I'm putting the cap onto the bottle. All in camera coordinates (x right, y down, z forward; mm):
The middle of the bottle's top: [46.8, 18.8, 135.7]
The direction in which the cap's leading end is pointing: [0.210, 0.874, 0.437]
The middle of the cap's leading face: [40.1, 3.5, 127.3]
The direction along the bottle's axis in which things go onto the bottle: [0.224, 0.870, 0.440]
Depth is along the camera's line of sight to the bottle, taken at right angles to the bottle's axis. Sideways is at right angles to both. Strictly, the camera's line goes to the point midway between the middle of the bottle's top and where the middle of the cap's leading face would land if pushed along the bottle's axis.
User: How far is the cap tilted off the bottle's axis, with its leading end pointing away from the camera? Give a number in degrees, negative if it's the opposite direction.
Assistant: 0
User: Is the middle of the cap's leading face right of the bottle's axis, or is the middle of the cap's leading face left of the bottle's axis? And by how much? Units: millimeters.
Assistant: Left, 2 mm
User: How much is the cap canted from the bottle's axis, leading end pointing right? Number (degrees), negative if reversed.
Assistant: -1
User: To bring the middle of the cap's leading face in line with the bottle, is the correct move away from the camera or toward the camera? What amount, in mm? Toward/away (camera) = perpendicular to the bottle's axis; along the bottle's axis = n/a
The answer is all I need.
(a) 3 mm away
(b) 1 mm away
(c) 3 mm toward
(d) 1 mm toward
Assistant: b
